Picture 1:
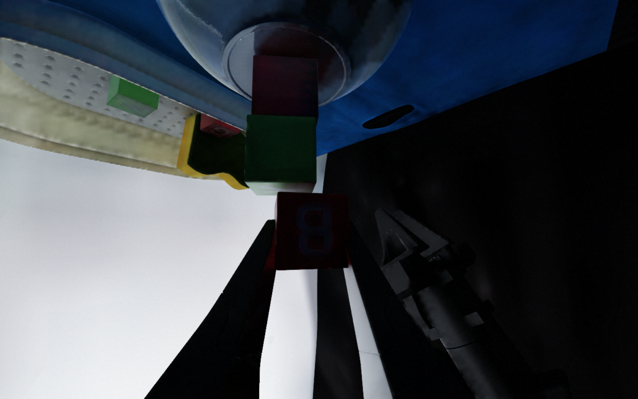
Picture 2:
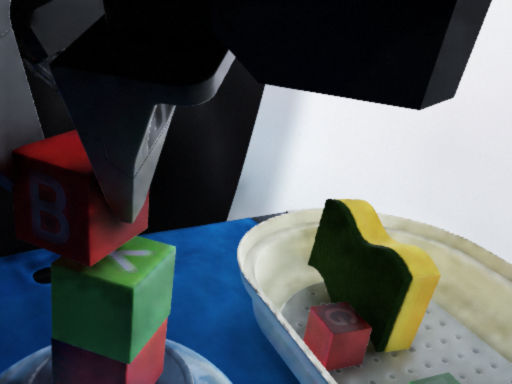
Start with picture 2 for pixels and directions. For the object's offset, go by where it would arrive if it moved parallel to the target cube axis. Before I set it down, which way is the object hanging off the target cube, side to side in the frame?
Left
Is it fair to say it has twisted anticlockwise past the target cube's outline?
No
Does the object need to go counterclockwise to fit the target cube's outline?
Yes
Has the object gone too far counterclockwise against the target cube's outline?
No
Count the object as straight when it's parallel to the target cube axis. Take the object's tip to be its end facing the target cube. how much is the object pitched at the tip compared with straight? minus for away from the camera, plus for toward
-2°
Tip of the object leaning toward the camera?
No
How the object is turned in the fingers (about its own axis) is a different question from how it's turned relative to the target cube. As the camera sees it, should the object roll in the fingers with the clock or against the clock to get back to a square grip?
against the clock
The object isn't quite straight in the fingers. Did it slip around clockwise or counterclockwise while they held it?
It slipped around clockwise, 12 degrees.
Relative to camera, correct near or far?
Near
